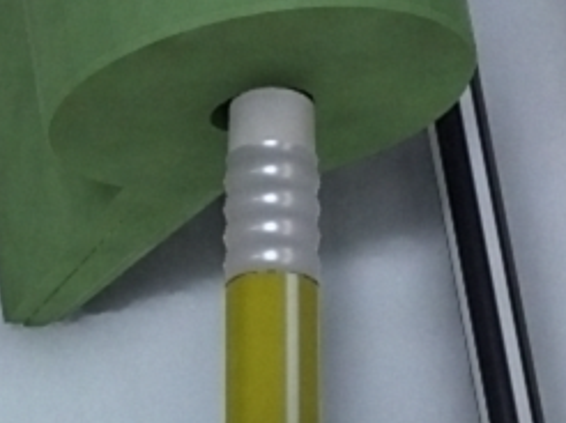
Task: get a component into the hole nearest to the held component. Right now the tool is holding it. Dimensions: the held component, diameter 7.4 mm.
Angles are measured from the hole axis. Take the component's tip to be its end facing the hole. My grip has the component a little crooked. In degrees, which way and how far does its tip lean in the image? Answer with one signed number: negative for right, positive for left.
-9°

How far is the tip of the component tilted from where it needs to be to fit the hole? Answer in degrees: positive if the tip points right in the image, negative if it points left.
+9°

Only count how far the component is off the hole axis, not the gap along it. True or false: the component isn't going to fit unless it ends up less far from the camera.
False

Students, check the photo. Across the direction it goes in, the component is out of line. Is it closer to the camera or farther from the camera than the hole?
Closer

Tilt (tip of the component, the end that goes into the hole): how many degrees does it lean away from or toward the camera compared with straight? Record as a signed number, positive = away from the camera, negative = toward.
4°

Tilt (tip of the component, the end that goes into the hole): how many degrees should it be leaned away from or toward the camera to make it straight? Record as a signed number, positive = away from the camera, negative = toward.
-4°
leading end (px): (271, 100)
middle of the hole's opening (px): (262, 110)
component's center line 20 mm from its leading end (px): (272, 346)
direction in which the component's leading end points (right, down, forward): [0.00, -0.99, 0.17]
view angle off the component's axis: 64°
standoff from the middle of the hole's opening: 1 mm
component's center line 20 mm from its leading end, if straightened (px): (315, 347)
